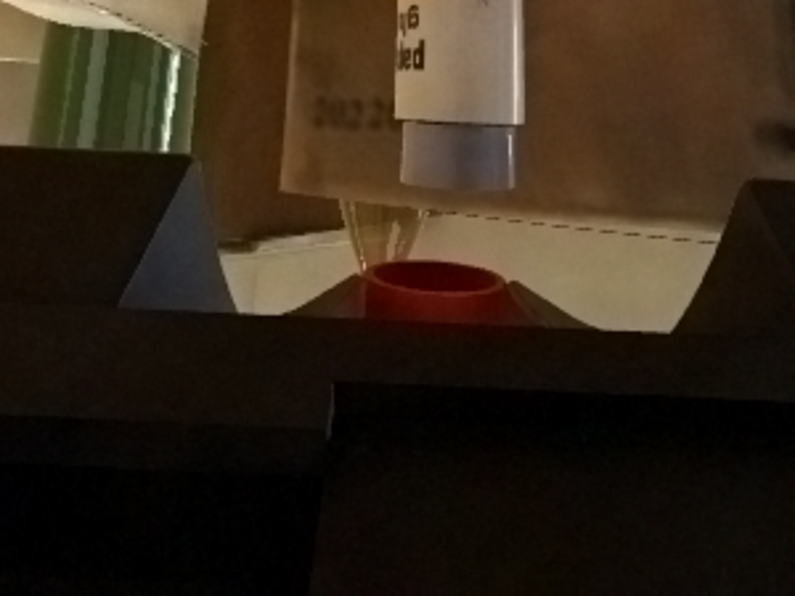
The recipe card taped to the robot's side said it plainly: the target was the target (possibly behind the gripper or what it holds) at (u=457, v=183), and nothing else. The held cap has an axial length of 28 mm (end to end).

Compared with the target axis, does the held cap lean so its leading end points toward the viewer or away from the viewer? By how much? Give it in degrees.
toward, 1.3°
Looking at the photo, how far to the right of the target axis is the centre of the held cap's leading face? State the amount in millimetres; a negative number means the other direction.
-3.6
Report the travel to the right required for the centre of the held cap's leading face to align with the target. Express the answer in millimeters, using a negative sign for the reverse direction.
3.6
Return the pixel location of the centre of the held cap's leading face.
(435, 275)
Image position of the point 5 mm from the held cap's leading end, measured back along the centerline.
(433, 305)
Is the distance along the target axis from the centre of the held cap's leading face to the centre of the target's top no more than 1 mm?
no
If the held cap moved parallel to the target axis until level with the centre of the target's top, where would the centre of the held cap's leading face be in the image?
(438, 183)
